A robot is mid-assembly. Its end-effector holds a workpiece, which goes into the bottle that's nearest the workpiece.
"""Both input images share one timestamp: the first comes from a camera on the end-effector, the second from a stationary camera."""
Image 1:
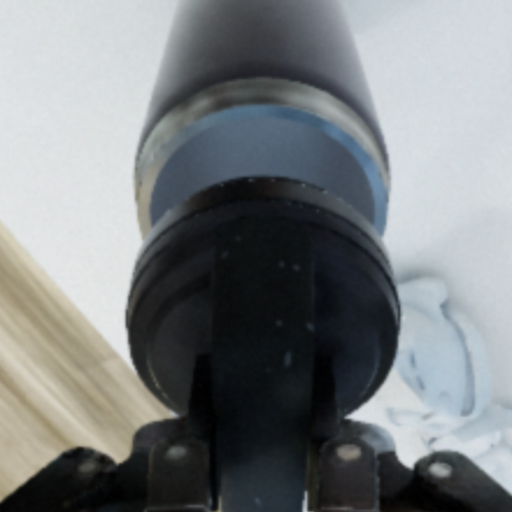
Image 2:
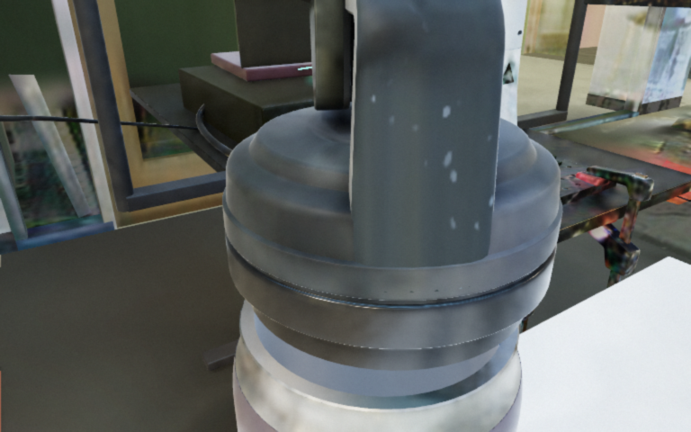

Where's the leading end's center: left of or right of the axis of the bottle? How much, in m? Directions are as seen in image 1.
Right, 0.0002 m
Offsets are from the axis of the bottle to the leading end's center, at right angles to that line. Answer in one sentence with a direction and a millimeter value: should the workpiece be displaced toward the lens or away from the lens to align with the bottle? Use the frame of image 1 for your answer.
It should be displaced 9.8 mm toward the lens.
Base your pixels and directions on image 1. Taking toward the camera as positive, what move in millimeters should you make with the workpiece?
9.8 mm
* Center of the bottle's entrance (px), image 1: (262, 217)
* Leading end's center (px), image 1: (263, 274)
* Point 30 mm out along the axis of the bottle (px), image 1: (262, 278)
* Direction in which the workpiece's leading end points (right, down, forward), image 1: [0.05, -0.65, 0.75]
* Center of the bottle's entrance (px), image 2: (377, 305)
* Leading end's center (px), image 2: (385, 275)
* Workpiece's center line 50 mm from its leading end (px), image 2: (392, 76)
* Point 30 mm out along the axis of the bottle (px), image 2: (380, 210)
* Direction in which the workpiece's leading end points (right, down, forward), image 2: [0.00, 0.91, 0.42]
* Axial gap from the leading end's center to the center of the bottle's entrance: 0.0161 m
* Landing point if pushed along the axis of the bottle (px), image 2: (383, 326)
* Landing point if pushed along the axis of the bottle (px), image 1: (263, 243)
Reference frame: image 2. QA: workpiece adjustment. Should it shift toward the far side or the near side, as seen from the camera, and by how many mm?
Far side, 9.6 mm
